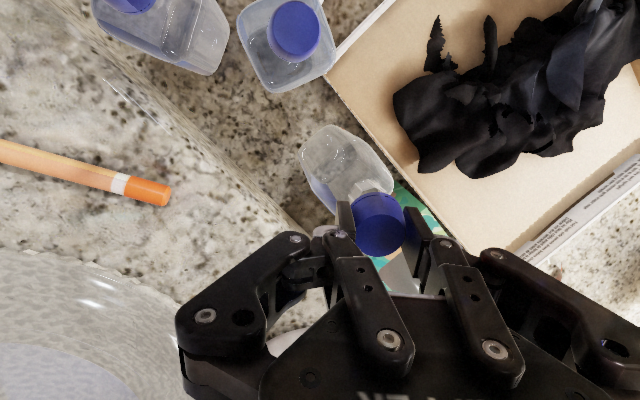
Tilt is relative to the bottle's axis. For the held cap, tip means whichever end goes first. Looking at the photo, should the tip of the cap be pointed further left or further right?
It should be pointed further left.
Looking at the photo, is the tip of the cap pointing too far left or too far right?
It's pointing too far right.
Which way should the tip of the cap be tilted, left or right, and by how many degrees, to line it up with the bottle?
Left, 10 degrees
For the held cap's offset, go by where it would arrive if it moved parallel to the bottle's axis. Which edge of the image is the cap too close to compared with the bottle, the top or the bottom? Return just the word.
top
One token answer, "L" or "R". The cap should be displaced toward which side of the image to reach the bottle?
R
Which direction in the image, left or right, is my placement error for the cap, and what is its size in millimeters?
Left, 12.3 mm
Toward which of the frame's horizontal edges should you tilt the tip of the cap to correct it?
Toward the bottom edge
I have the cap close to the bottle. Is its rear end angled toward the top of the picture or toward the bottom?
Bottom
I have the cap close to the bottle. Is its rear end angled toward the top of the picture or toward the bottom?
Bottom
